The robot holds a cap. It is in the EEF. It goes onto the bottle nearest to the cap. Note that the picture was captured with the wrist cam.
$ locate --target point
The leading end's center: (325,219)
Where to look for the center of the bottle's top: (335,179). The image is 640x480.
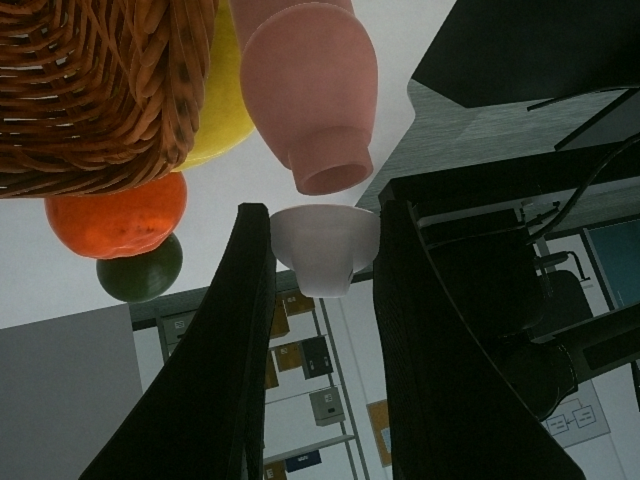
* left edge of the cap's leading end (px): (270,219)
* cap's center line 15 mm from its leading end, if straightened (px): (341,276)
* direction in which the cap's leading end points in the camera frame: [0.03, -0.97, 0.22]
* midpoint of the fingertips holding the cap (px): (324,229)
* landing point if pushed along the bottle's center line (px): (319,195)
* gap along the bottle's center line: 6.6 mm

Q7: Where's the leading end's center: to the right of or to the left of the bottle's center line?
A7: left
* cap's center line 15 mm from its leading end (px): (324,278)

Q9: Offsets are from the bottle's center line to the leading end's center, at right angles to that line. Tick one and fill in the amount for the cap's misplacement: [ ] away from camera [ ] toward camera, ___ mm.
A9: Away from camera, 7.8 mm

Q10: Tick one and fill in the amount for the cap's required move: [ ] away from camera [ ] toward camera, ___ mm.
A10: Toward camera, 7.8 mm
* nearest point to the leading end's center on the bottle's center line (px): (342,204)

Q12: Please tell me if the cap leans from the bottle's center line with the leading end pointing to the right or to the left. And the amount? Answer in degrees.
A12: right, 16°

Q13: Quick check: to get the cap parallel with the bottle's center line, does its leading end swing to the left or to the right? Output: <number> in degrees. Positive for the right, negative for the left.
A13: -16
